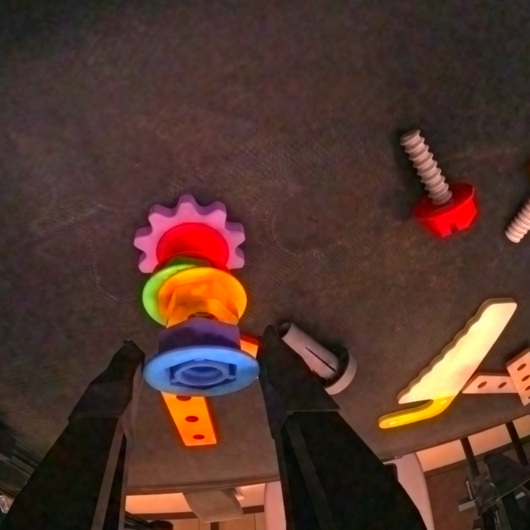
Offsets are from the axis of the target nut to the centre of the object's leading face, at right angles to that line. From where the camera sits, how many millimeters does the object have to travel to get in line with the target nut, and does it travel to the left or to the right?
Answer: 0.6 mm, to the right

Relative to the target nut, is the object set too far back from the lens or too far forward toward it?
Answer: Too far forward toward the lens, 9.6 mm.

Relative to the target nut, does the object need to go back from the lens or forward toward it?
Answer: Back from the lens, 9.6 mm.

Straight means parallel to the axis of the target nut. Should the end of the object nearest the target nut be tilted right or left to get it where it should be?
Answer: right

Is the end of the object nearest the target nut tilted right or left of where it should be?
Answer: left

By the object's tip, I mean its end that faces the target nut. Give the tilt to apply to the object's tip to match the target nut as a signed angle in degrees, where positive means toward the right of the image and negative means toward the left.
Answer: +1.7°

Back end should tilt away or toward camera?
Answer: toward

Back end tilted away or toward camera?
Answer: away

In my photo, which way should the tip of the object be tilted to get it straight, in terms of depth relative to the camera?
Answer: Away from the camera
